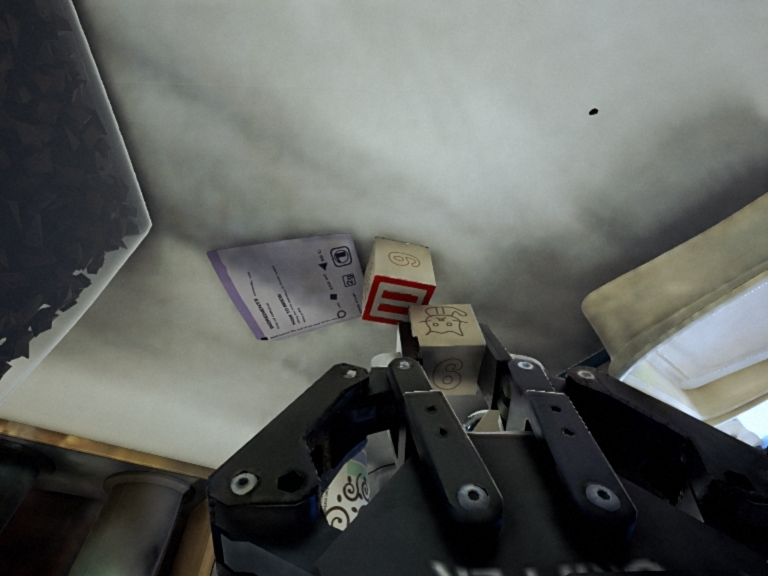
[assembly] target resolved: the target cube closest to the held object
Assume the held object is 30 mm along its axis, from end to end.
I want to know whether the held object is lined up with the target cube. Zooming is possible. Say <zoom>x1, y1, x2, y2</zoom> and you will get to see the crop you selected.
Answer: <zoom>320, 210, 580, 470</zoom>
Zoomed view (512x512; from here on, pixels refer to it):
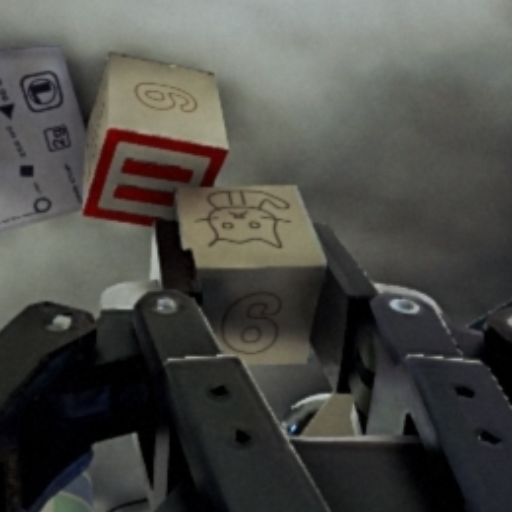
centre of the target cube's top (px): (152, 185)
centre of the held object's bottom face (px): (230, 233)
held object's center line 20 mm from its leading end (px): (243, 287)
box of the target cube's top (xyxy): [80, 127, 230, 234]
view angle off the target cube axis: 44 deg
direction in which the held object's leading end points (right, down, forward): [-0.02, -0.52, 0.85]
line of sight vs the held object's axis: 39 deg
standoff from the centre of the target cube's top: 2.6 mm
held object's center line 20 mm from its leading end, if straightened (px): (242, 298)
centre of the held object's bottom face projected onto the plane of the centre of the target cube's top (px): (229, 226)
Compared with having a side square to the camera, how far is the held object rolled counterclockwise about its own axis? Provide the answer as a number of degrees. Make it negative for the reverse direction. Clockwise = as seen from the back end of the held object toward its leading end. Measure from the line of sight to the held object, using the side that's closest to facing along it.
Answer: -14
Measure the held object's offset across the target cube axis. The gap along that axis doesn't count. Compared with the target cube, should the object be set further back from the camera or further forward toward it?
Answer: Further forward
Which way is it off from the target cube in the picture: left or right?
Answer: Right
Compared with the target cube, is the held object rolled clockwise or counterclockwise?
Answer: counterclockwise
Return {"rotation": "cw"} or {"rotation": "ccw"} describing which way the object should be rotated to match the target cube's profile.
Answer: {"rotation": "cw"}
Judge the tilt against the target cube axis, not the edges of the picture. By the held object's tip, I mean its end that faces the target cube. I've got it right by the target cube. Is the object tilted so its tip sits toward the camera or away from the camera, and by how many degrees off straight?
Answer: Tip away from the camera, 10°
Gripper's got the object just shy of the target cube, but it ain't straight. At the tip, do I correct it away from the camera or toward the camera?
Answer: Toward
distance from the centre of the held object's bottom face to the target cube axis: 25.0 mm
